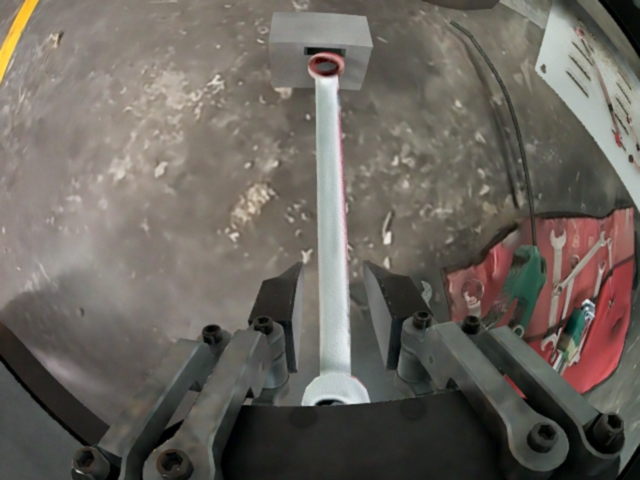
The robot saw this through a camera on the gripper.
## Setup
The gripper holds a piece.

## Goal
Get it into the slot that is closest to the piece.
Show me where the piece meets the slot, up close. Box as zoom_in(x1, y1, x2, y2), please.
zoom_in(230, 10, 370, 150)
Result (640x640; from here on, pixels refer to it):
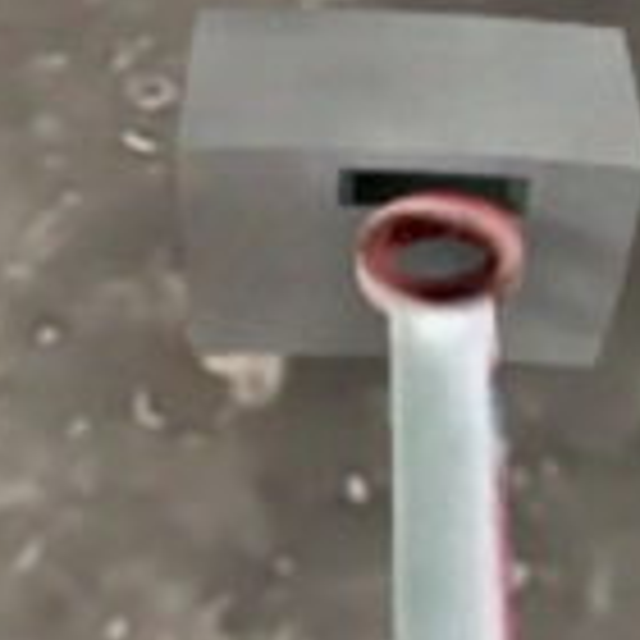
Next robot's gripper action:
Turn the piece 7° clockwise, as seen from its back end. Then slide it straight in.
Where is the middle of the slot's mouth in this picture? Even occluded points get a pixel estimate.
(434, 190)
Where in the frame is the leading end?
(436, 207)
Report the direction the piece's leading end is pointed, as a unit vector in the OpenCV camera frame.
[-0.02, -0.97, 0.25]
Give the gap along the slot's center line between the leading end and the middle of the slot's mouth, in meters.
0.0037
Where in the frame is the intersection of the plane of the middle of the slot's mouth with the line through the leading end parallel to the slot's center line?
(436, 192)
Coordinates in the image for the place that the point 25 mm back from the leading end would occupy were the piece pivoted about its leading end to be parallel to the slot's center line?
(443, 318)
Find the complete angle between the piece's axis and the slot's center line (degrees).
0
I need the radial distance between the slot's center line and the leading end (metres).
0.0004
